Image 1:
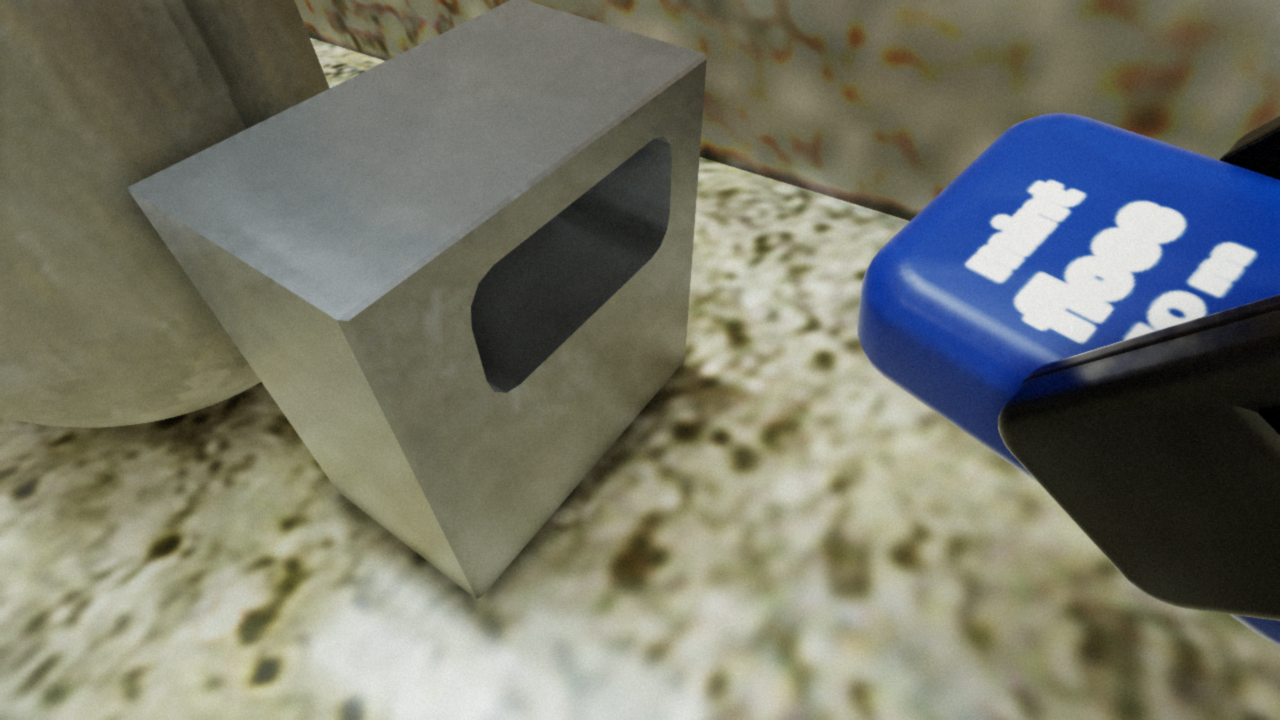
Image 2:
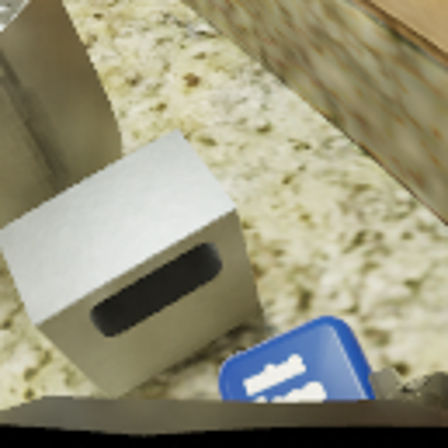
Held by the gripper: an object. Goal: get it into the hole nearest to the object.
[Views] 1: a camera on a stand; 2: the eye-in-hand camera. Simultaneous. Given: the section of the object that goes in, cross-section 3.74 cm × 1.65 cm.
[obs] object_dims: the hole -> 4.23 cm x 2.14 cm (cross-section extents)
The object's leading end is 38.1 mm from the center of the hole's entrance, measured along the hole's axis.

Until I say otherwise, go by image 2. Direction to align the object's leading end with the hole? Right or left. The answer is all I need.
left

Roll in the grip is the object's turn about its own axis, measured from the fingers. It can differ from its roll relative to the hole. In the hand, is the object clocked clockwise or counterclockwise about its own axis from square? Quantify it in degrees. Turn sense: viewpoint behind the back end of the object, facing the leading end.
counterclockwise, 2°

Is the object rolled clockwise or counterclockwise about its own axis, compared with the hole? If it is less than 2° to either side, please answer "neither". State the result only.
counterclockwise

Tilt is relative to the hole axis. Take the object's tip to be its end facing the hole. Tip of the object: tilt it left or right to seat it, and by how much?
Left by 14°

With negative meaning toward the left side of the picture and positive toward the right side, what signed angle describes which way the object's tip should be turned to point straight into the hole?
-14°

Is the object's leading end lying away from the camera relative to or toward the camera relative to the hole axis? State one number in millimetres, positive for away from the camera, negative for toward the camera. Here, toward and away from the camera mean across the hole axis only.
-8.9

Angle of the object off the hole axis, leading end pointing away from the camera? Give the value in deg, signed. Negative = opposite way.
3

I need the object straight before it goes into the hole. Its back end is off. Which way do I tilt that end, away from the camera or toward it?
Away from the camera.

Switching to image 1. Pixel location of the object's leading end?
(932, 223)

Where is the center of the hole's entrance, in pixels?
(587, 260)

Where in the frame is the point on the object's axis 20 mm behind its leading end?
(1102, 306)

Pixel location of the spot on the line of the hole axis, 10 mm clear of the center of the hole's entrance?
(646, 289)

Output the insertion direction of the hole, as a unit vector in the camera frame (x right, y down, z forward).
[-0.82, -0.43, 0.38]

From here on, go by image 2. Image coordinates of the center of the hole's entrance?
(157, 291)

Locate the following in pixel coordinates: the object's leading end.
(281, 342)

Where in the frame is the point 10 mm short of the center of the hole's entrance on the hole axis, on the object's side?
(173, 316)

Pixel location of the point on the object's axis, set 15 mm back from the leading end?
(300, 394)

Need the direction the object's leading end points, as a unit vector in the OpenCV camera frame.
[-0.29, -0.78, 0.55]

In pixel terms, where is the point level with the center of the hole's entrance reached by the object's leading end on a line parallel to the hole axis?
(208, 238)

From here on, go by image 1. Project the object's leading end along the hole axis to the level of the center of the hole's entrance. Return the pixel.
(667, 128)

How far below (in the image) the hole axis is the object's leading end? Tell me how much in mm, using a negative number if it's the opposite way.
-20.9

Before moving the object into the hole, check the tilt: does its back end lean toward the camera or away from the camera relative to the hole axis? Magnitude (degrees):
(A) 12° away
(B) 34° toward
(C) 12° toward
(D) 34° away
C

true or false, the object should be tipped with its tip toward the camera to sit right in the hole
true
